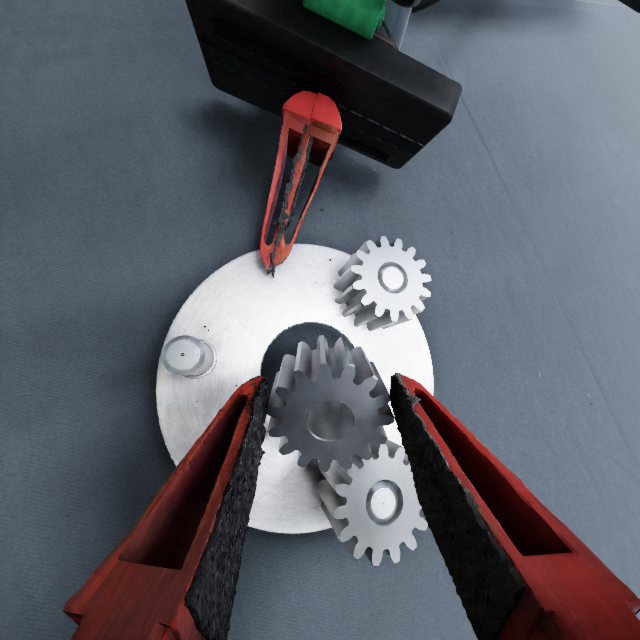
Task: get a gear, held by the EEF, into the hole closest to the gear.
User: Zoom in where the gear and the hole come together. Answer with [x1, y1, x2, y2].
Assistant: [190, 300, 400, 510]
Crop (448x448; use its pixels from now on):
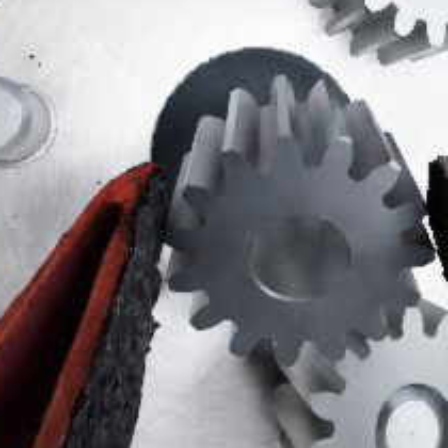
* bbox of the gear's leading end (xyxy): [184, 74, 398, 266]
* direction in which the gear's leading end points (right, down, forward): [-0.03, -0.28, 0.96]
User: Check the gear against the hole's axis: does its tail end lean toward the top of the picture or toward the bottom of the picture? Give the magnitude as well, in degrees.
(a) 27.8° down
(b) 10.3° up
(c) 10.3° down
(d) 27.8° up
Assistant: a
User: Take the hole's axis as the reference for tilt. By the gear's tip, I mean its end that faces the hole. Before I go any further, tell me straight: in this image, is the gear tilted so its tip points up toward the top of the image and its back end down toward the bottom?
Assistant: Yes
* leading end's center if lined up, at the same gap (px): (285, 155)
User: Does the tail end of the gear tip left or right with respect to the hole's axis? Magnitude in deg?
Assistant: left, 11.5°
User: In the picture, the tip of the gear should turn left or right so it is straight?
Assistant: left
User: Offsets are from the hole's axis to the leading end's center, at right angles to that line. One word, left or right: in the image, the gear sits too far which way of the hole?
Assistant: right
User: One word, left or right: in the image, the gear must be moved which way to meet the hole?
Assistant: left
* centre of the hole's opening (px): (263, 155)
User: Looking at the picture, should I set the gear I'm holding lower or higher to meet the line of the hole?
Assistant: higher
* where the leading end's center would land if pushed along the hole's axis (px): (267, 173)
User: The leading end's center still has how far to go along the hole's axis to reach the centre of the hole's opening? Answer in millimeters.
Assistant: Hard to tell when looking along the axis: roughly 7 to 22 mm. A look from the side would help.
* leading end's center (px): (291, 175)
